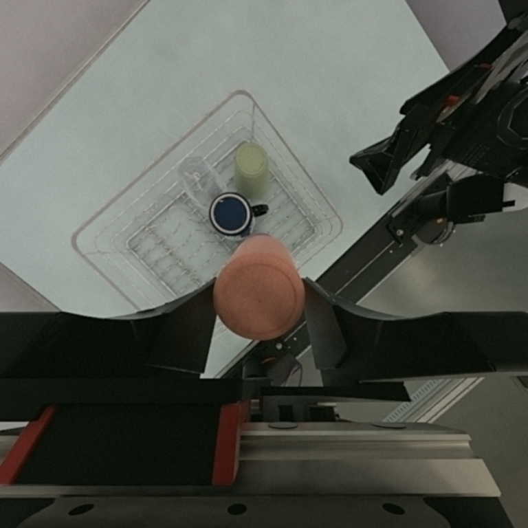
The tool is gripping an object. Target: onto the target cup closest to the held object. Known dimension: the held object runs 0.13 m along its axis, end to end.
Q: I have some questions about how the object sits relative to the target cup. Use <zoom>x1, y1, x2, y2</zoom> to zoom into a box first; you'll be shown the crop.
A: <zoom>210, 200, 330, 320</zoom>
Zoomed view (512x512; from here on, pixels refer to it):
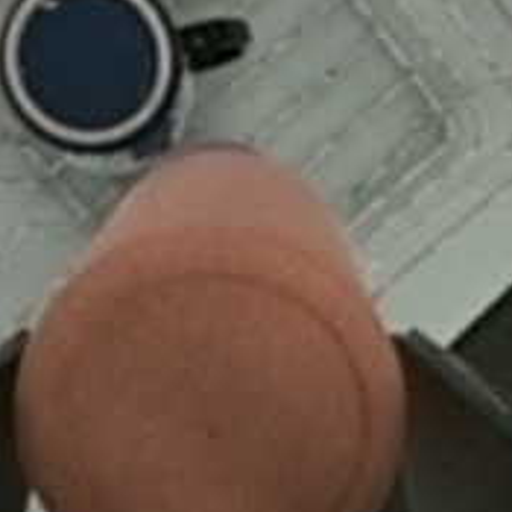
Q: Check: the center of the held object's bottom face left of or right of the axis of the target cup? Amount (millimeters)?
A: left, 2 mm
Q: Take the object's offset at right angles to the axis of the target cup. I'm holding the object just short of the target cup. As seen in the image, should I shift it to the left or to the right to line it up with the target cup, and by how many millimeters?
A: To the right, 2 mm
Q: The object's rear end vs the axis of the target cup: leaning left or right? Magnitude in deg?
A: left, 4 degrees
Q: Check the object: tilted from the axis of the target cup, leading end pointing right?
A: yes
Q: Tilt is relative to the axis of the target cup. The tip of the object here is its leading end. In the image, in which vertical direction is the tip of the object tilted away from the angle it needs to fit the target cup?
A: Up
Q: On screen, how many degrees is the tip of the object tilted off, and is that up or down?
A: 4°, up
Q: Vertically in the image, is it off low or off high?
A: Low
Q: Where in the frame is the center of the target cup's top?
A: (225, 223)
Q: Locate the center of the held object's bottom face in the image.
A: (223, 275)
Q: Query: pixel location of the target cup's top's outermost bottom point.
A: (225, 299)
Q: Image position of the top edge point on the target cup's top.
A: (225, 144)
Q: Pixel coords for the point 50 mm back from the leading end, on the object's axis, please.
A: (220, 310)
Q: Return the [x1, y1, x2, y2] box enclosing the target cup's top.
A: [149, 145, 300, 298]
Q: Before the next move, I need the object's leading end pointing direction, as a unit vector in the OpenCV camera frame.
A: [0.01, -0.19, 0.98]
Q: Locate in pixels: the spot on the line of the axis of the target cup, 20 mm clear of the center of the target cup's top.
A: (228, 225)
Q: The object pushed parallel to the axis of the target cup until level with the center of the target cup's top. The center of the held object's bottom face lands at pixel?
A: (220, 268)
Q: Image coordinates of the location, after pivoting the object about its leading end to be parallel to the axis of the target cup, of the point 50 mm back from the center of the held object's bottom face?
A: (232, 297)
